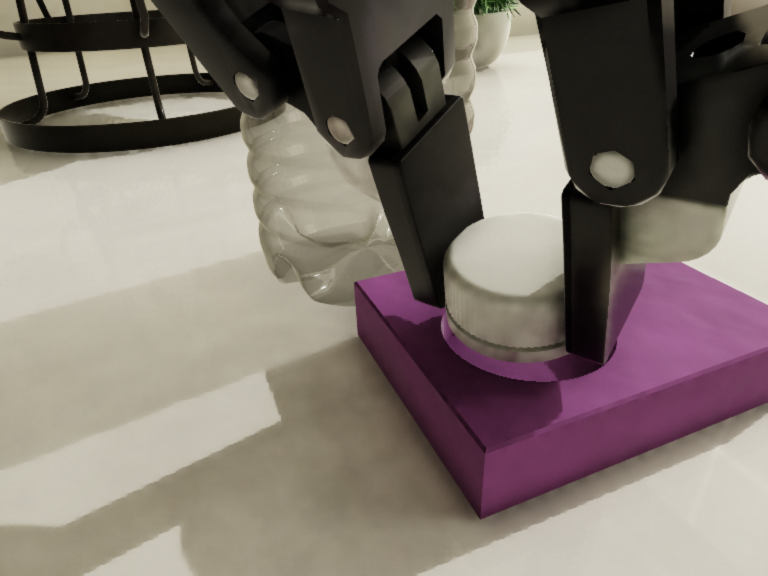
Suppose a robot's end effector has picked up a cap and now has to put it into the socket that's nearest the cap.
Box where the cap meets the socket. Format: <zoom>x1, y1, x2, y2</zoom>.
<zoom>360, 110, 710, 460</zoom>
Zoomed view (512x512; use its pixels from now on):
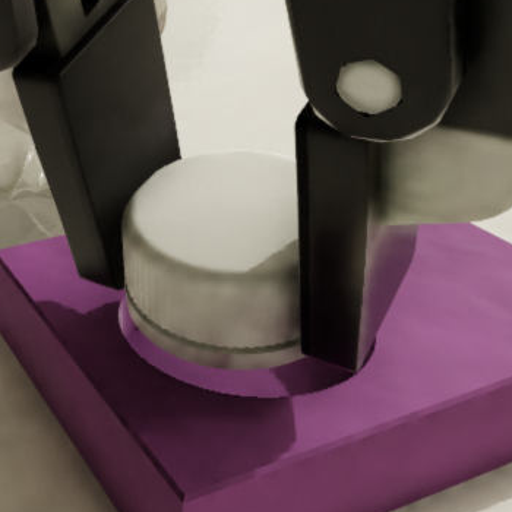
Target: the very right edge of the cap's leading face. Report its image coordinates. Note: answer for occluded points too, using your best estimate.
(349, 299)
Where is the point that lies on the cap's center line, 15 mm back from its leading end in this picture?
(236, 204)
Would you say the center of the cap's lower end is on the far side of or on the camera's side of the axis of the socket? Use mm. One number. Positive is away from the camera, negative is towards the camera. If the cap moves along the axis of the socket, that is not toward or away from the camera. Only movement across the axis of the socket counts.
-2.2
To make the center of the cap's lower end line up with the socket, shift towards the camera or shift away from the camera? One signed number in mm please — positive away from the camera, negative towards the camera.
2.2
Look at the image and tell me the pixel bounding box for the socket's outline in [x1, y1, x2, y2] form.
[118, 256, 375, 397]
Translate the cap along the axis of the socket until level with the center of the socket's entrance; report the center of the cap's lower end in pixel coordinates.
(230, 324)
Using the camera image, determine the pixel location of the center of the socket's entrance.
(242, 317)
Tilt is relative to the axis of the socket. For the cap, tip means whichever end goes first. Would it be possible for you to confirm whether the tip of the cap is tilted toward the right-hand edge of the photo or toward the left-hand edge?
It is tilted toward the right-hand edge.
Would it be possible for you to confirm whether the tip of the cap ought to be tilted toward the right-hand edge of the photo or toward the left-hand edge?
It ought to be tilted toward the left-hand edge.
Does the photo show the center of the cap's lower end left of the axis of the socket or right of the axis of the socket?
Left
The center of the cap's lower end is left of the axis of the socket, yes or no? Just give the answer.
Yes
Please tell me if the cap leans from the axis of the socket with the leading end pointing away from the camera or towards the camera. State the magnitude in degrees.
Away, 10 degrees
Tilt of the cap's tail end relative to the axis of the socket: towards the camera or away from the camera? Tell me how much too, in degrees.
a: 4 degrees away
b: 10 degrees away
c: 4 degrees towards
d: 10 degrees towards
d
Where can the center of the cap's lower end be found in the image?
(234, 291)
